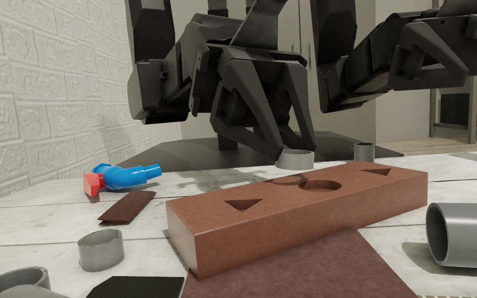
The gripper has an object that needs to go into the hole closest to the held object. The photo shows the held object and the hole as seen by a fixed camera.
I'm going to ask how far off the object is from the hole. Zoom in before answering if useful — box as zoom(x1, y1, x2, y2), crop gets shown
zoom(230, 90, 390, 250)
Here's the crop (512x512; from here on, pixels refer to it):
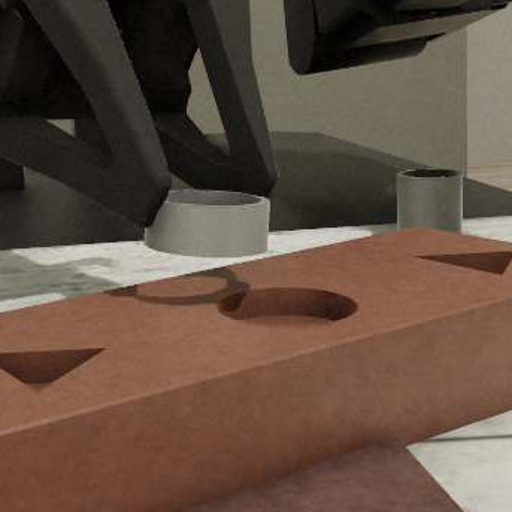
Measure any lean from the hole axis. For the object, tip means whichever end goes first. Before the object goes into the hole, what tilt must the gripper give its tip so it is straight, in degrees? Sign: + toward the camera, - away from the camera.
-2.3°
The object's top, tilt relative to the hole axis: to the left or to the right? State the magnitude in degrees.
4.5 deg right
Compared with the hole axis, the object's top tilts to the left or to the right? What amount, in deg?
4.5 deg right
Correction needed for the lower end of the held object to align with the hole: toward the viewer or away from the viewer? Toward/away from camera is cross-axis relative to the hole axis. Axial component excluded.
Toward
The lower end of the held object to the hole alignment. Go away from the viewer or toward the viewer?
Toward
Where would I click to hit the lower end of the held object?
(205, 245)
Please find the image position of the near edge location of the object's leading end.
(203, 257)
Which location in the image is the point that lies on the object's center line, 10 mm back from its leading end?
(206, 202)
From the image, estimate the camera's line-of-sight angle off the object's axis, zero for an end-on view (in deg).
79.4
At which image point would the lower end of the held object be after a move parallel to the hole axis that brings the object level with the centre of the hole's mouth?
(207, 293)
